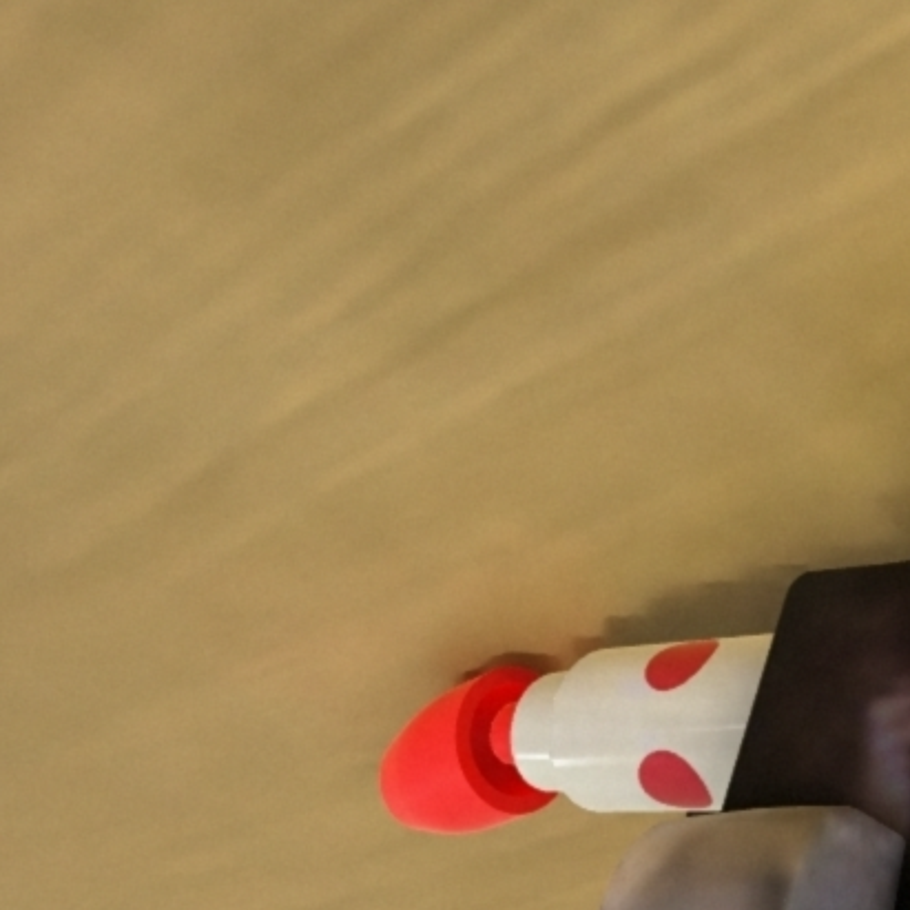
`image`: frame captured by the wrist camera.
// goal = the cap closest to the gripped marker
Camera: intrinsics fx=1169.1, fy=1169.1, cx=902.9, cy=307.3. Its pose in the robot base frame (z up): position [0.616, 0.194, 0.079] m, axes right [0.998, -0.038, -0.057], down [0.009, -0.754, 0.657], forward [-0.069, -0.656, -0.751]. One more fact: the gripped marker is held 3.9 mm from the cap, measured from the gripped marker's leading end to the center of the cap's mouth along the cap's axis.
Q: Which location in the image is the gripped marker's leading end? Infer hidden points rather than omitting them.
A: [506, 733]
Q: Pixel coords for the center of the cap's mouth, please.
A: [517, 738]
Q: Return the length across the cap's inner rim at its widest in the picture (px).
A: 114
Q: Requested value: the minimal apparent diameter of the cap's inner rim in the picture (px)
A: 91
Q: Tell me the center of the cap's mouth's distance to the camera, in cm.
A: 15.8 cm
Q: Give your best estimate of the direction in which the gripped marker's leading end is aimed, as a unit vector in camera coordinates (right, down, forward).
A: [-0.87, 0.20, 0.46]
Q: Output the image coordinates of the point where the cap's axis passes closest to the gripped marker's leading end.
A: [538, 729]
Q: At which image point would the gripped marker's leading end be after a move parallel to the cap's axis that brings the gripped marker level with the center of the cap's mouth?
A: [484, 742]
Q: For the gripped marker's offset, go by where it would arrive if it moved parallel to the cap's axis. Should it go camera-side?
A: No.
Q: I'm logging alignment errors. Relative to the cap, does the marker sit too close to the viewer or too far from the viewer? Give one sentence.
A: It sits too close to the viewer.
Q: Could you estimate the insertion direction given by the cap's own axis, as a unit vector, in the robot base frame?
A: [-0.81, -0.58, 0.00]
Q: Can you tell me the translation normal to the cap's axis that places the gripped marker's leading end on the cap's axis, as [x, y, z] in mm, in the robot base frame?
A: [2.3, -3.3, -2.4]
